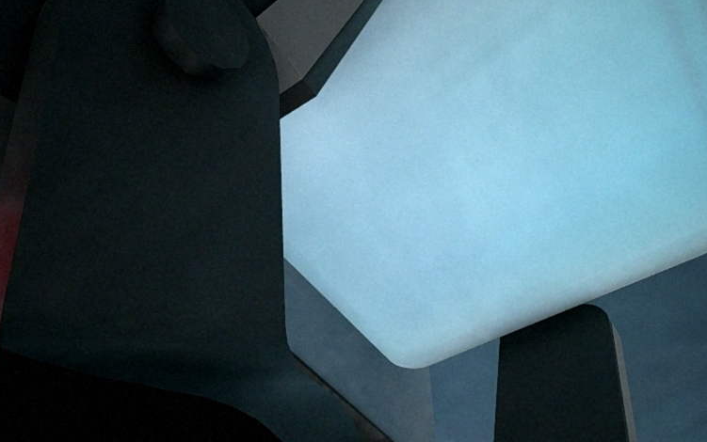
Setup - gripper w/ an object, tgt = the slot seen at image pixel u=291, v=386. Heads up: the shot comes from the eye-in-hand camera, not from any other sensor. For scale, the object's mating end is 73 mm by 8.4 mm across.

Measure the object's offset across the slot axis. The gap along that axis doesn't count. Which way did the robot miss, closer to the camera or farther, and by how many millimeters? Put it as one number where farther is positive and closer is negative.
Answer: -2.1 mm
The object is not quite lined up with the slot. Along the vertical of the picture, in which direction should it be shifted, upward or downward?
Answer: Downward
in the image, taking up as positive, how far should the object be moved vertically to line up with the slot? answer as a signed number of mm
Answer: -18.8 mm
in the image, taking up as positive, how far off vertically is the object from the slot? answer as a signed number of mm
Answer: +18.8 mm
